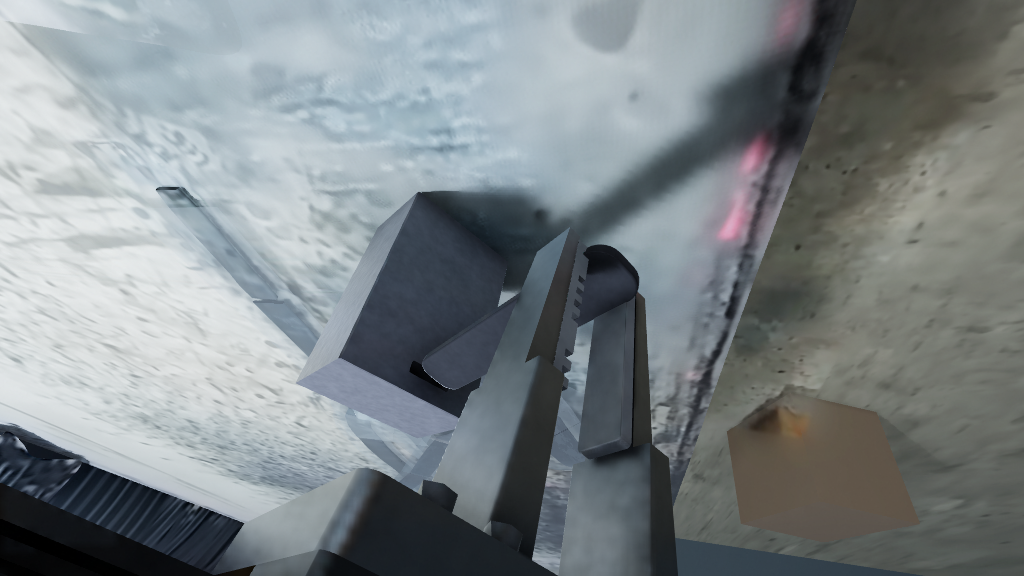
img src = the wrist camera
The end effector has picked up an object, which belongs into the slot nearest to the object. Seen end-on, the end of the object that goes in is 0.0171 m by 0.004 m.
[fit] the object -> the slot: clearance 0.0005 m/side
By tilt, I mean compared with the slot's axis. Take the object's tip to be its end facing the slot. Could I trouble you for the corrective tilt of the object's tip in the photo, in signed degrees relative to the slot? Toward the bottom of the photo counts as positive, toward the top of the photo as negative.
-5°

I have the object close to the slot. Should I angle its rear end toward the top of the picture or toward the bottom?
Bottom

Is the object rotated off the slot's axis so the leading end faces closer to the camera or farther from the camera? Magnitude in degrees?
2 degrees farther

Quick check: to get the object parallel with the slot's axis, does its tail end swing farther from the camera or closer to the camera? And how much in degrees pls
2 degrees farther

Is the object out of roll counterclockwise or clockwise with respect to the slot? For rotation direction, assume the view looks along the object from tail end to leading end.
Clockwise

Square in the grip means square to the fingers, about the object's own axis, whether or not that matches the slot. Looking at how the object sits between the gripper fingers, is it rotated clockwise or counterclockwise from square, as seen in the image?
Clockwise

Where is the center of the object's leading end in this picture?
(435, 375)

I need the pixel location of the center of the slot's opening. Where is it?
(430, 376)

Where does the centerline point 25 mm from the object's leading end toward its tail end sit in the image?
(474, 352)

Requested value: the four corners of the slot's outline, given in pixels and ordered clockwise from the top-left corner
(413, 359), (450, 380), (447, 392), (408, 371)

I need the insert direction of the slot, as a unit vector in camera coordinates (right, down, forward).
[-0.69, 0.36, 0.62]

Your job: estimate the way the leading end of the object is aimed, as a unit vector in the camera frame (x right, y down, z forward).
[-0.64, 0.43, 0.64]

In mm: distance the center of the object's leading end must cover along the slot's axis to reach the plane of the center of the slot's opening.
3.3 mm

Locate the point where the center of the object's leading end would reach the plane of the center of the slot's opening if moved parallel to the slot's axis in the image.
(430, 377)

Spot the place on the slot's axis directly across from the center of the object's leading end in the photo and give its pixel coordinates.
(435, 374)
